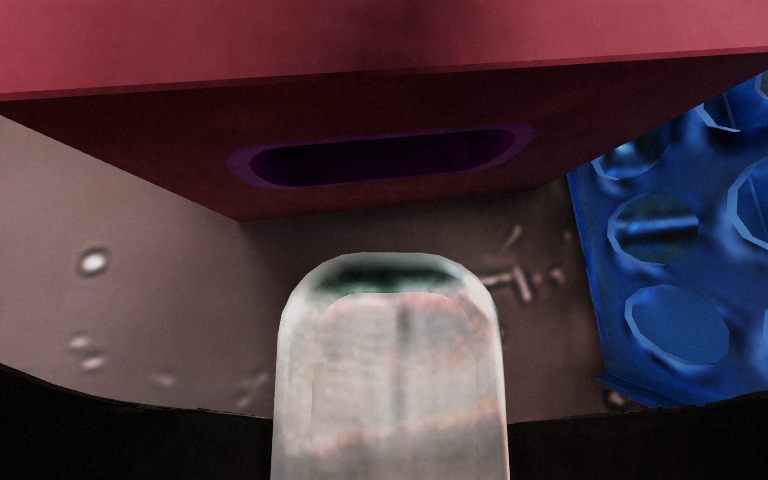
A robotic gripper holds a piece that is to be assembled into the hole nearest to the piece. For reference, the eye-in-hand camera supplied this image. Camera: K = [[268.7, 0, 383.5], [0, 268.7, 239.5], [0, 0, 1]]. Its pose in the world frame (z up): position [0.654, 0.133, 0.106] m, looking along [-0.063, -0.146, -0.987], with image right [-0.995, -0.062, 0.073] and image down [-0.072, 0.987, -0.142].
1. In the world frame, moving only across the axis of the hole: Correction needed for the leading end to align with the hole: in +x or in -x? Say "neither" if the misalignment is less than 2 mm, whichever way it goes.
neither

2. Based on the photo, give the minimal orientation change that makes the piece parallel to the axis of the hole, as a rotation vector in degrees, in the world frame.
[1, 0, 8]

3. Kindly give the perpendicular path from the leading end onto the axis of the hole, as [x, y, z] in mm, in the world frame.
[0.1, 0.0, 16.7]

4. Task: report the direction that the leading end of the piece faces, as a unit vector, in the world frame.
[0.06, -1.00, 0.01]

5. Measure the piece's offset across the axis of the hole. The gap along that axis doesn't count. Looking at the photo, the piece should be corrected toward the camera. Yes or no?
Yes

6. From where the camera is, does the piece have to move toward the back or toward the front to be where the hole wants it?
front
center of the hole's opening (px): (386, 161)
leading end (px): (391, 253)
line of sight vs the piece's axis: 85°
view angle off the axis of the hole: 66°
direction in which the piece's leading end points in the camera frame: [0.00, -0.99, 0.13]
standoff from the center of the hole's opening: 21.0 mm
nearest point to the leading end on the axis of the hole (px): (397, 246)
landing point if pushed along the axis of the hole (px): (381, 185)
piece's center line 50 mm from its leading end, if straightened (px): (415, 435)
